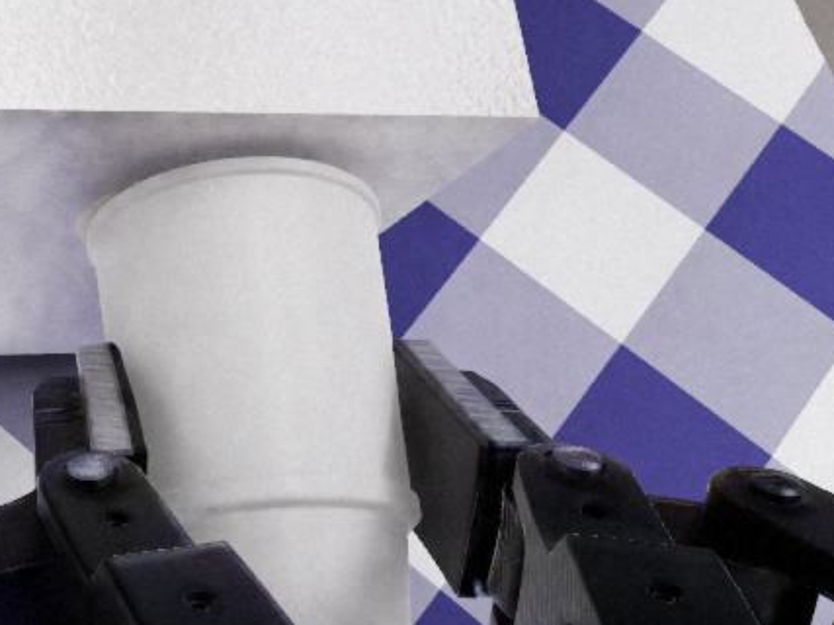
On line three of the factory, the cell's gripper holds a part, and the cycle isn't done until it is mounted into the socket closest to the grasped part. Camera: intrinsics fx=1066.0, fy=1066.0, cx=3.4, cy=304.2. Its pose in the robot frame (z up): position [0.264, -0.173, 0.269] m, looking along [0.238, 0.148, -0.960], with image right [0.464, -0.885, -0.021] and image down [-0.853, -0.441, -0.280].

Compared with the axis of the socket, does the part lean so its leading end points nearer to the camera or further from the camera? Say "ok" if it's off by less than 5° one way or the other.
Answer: Further
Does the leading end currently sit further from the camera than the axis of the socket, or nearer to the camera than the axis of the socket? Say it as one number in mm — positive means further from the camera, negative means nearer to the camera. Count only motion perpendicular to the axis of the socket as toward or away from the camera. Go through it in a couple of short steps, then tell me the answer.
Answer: Leading end at (229, 230), socket at (218, 217)
Gap along the axis ≈ 5.2 mm
Pushed straight in, it lands at (226, 200)
Its miss has a component of 15.9 px nearer to the camera
Scale that way ≈ 2.09 px/mm
Offset = 15.9 / 2.09 = 7.6 mm
Final answer: -7.6
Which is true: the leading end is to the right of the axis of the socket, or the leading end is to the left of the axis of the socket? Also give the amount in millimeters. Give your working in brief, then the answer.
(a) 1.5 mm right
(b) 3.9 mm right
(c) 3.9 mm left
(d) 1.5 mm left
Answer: Leading end at (229, 230), socket at (218, 217)
Gap along the axis ≈ 5.2 mm
Pushed straight in, it lands at (226, 200)
Its miss has a component of 9.5 px to the right
Scale that way ≈ 6.17 px/mm
Offset = 9.5 / 6.17 = 1.5 mm
Final answer: a
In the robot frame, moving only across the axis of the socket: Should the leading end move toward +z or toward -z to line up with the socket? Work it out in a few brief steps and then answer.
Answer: Move to the right ≈ -1.5 mm, along [0.50, -0.84, 0.21]
Move further from the camera ≈ 7.6 mm, along [0.11, -0.18, -0.98]
z: -1.5 × 0.21 + 7.6 × -0.98 = -7.8 mm
Final answer: -z
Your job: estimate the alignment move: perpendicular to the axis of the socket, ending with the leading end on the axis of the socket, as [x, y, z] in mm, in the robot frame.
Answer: [0.1, -0.1, -7.7]
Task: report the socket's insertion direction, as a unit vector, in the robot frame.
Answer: [0.86, 0.52, 0.00]
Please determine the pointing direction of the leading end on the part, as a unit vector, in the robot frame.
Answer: [0.86, 0.48, -0.15]
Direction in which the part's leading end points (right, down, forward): [-0.02, -0.91, 0.42]
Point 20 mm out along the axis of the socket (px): (232, 331)
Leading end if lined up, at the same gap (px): (222, 246)
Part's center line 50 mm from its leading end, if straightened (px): (270, 547)
